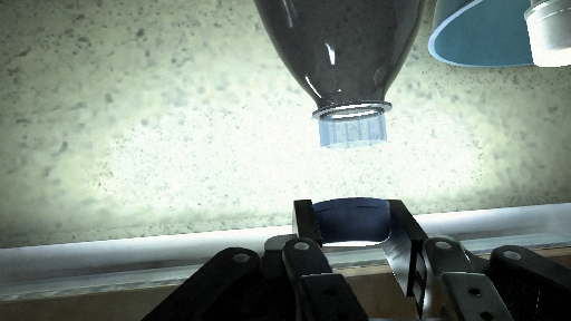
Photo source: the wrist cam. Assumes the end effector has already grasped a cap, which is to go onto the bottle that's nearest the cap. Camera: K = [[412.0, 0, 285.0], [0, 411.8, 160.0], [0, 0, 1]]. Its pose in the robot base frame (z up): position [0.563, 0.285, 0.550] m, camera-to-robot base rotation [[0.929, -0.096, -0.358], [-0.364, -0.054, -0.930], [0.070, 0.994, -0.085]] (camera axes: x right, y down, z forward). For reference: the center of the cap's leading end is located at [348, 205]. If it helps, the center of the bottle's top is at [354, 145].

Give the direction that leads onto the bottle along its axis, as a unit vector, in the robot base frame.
[0.00, 0.00, -1.00]
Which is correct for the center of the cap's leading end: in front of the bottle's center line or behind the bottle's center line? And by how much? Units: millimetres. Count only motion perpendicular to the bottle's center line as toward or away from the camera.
Can't tell exactly from this view: somewhere between 1 mm in front and 17 mm behind. A closer look or another angle would help.
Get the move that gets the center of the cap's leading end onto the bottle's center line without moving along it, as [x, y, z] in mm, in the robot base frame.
[4.6, 0.8, 0.0]
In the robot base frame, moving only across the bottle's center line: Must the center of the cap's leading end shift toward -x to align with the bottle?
no
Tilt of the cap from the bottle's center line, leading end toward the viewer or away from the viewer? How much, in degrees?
away, 12.3 deg
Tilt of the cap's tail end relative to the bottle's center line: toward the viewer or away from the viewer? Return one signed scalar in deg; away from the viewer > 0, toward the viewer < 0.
-12.3
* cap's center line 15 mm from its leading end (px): [351, 243]
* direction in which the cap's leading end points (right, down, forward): [-0.03, -0.96, 0.29]
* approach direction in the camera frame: [-0.07, -0.99, 0.09]
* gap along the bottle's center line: 24 mm
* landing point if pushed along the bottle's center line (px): [343, 146]
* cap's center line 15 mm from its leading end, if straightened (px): [351, 243]
